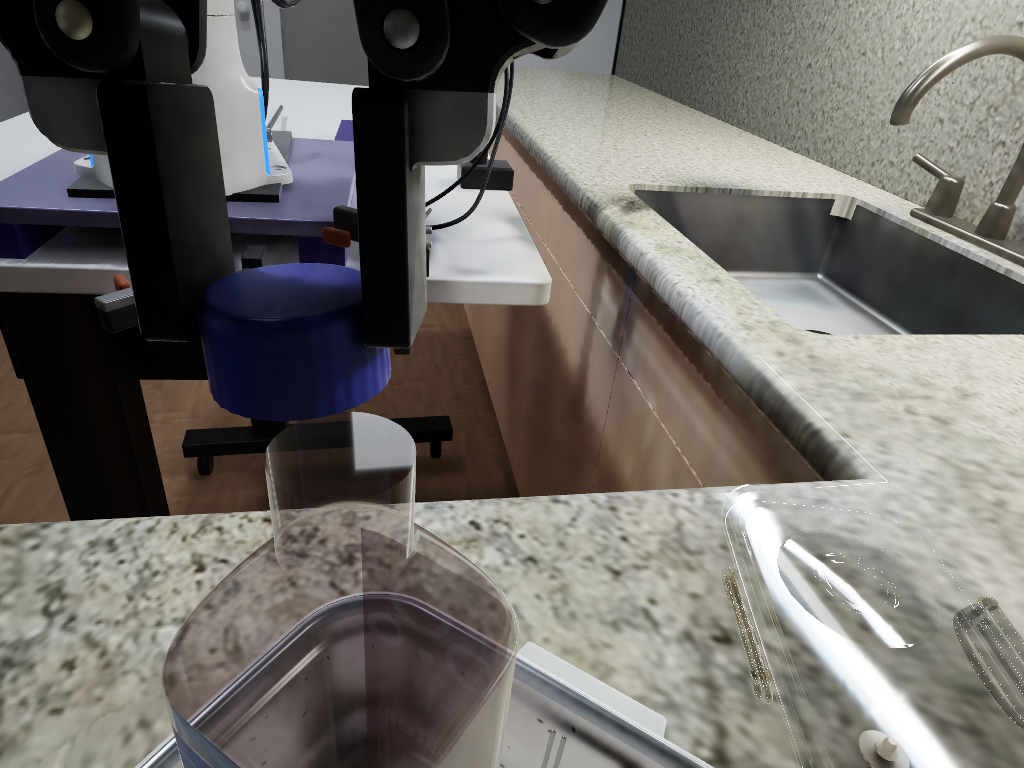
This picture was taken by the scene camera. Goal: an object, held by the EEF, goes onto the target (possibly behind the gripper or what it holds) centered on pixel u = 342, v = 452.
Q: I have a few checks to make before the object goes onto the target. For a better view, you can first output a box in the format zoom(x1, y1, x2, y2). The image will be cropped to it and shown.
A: zoom(50, 300, 390, 640)
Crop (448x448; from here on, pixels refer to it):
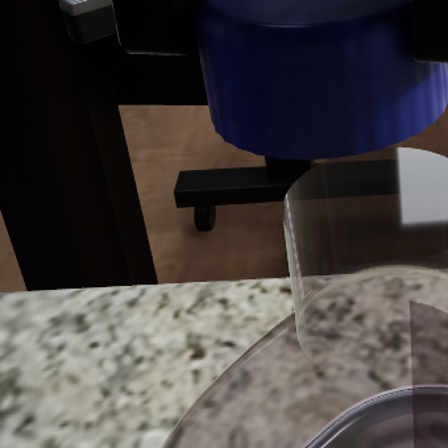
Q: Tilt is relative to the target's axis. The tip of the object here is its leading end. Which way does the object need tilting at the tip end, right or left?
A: Left
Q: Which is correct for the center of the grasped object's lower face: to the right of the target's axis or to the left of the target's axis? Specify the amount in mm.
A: left, 5.8 mm
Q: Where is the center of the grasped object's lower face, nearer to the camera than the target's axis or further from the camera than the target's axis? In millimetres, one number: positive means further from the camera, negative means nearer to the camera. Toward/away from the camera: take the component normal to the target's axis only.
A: 12.1
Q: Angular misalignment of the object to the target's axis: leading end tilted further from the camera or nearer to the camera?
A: nearer
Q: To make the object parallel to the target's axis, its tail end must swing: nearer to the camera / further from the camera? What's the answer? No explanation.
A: nearer
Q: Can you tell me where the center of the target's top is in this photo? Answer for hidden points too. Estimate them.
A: (385, 201)
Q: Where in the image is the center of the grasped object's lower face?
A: (334, 100)
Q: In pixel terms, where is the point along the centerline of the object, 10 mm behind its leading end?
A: (325, 33)
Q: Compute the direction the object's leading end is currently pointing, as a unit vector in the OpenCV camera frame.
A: [-0.03, 0.88, 0.47]
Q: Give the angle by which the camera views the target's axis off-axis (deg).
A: 53 deg
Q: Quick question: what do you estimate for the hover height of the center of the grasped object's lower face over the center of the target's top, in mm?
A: 8.6 mm
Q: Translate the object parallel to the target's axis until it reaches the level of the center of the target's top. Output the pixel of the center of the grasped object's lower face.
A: (338, 153)
